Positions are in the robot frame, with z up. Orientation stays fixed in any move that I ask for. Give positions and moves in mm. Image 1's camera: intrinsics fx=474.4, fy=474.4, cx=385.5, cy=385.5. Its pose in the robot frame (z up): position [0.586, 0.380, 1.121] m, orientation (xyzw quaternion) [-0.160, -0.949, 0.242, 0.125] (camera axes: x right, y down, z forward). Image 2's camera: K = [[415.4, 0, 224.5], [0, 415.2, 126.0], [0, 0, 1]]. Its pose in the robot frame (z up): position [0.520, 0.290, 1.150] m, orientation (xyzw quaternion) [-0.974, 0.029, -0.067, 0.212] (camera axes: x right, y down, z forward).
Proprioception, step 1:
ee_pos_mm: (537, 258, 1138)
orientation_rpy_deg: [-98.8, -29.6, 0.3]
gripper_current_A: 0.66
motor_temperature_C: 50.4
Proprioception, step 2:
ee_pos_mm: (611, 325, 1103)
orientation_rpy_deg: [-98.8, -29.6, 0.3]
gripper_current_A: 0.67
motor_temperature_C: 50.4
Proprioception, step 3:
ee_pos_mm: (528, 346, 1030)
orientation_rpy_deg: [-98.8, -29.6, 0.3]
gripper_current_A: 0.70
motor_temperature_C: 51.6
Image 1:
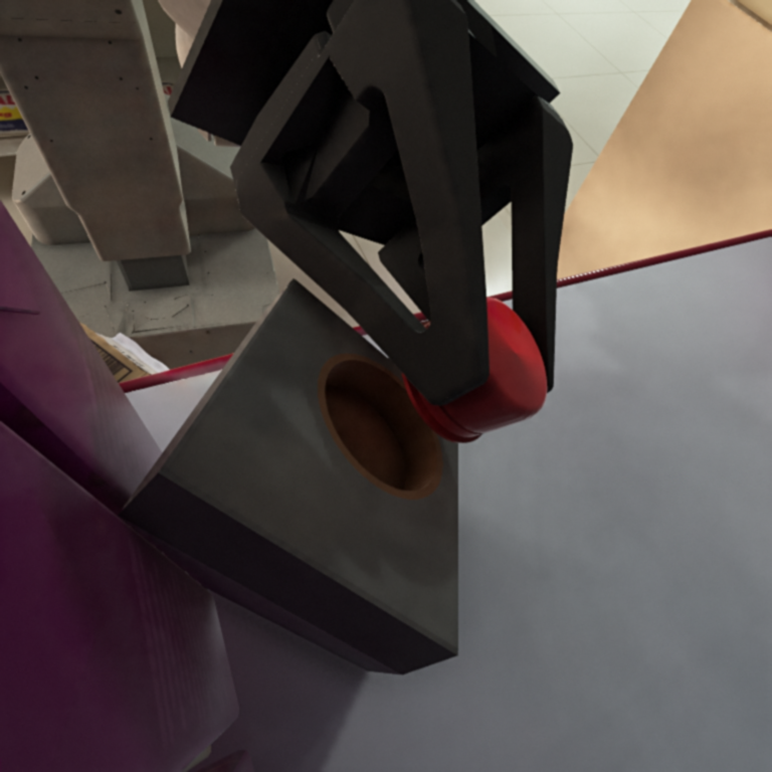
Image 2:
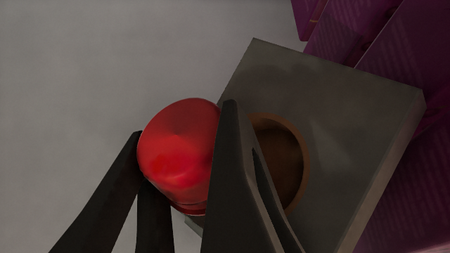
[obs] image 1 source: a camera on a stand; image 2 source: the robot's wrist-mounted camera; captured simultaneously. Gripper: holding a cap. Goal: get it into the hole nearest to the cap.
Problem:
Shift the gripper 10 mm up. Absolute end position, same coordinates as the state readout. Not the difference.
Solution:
(528, 346, 1040)
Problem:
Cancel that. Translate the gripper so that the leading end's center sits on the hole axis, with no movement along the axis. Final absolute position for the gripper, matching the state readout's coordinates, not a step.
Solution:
(534, 348, 1035)
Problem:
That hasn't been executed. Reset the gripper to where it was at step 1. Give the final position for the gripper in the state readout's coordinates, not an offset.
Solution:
(537, 258, 1138)
